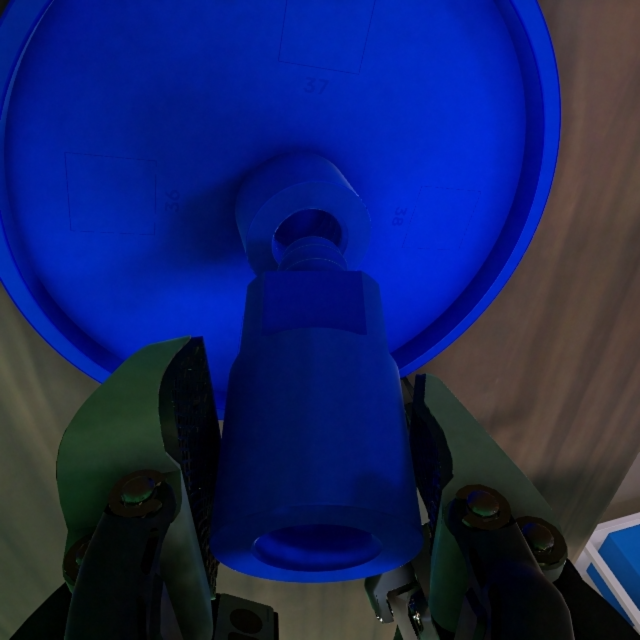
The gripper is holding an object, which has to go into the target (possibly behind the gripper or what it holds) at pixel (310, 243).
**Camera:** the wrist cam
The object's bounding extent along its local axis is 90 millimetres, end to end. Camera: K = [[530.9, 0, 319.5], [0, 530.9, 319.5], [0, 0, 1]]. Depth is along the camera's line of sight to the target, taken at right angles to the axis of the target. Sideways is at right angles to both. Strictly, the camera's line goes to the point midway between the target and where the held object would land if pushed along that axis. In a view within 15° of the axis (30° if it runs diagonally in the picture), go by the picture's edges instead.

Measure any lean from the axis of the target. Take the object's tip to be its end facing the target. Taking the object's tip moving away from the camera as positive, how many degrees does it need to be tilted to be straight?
3°
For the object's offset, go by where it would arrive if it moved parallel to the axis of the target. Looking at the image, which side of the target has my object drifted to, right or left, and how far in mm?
Left, 1.1 mm
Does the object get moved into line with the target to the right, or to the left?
right
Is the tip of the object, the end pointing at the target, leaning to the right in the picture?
Yes
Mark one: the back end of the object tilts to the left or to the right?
left
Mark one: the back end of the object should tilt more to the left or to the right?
right
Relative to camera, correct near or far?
Far
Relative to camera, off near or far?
Near
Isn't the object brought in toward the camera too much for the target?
Yes
